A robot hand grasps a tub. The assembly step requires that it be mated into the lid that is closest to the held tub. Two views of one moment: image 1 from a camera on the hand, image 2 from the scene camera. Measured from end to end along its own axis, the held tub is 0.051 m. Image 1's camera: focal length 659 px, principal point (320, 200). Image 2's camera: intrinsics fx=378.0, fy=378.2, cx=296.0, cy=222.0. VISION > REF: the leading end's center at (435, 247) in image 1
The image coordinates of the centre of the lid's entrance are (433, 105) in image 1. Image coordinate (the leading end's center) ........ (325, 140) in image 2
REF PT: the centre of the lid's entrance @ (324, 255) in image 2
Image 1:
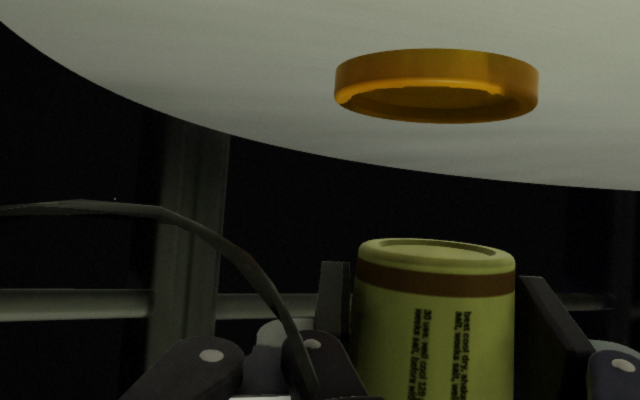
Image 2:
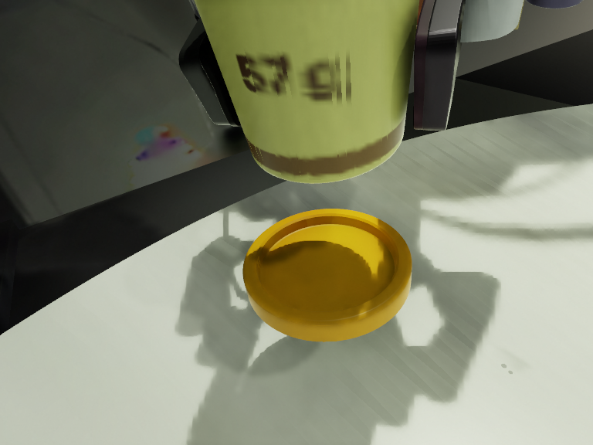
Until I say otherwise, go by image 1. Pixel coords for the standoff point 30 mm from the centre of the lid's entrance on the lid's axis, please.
(425, 223)

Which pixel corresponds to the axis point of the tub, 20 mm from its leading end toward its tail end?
(430, 327)

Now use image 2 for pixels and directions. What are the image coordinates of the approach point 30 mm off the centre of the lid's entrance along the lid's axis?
(315, 167)

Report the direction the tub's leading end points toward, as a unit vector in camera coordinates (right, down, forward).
[0.15, 0.71, 0.68]

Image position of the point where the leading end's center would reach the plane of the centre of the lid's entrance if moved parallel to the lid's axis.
(335, 248)

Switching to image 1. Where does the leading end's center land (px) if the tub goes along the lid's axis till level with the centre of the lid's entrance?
(444, 102)

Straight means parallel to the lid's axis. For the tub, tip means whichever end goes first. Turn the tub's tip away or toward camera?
away

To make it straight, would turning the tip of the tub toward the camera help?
No

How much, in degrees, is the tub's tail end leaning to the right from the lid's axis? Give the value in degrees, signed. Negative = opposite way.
-0.2

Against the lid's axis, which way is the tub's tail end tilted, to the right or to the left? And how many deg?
0.2° left

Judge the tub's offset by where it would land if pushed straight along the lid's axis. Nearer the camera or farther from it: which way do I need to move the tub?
Farther from it.

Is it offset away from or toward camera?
Toward

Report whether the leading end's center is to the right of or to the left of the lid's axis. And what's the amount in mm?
2.8 mm right

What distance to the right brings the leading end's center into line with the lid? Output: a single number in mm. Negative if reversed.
-2.8
